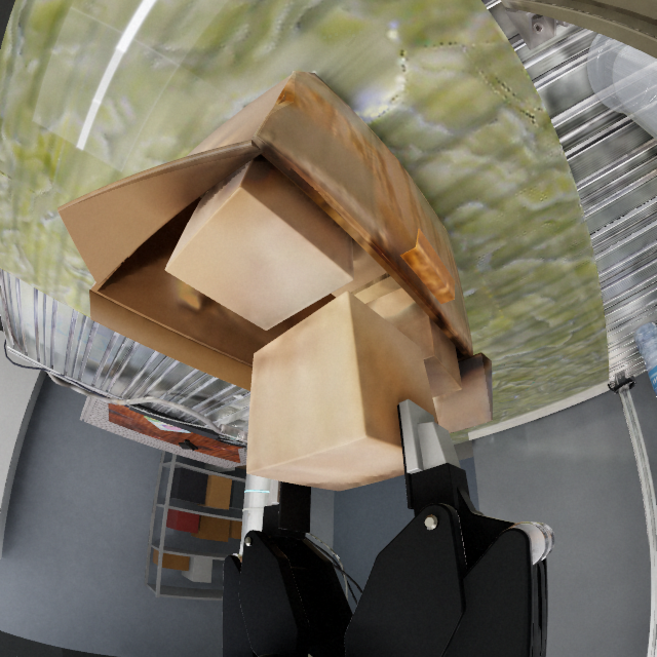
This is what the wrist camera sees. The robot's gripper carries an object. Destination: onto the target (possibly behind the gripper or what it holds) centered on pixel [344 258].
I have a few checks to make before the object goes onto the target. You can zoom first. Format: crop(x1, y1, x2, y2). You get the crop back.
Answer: crop(100, 80, 510, 490)
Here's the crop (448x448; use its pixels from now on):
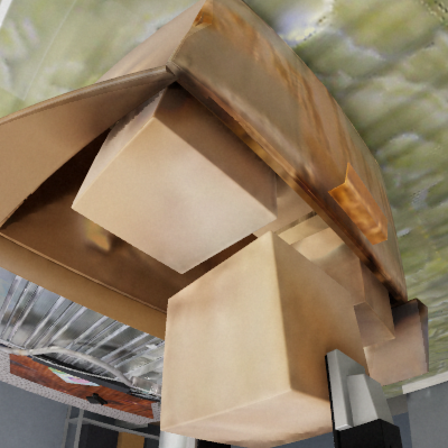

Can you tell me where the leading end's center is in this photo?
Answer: [260, 295]

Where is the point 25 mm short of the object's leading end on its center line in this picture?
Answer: [264, 348]

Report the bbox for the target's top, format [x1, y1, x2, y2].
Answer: [197, 137, 335, 240]

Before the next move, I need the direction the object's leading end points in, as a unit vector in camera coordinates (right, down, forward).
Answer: [-0.05, -0.77, 0.63]

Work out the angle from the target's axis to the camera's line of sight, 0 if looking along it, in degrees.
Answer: 42

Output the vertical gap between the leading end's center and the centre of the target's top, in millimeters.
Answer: 70.2

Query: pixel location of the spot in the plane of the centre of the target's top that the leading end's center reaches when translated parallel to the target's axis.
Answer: [261, 185]

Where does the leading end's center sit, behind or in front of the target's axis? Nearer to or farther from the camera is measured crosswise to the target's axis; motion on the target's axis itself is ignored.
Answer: In front

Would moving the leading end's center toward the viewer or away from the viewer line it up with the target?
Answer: Away

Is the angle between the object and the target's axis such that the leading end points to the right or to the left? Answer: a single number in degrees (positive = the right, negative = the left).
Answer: -4

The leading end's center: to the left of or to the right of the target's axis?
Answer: Left

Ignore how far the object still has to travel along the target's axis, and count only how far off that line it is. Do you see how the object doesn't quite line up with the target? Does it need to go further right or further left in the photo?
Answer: It needs to go further right.

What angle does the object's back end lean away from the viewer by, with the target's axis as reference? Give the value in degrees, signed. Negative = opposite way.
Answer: -4

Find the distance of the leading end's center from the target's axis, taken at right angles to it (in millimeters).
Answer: 8.2
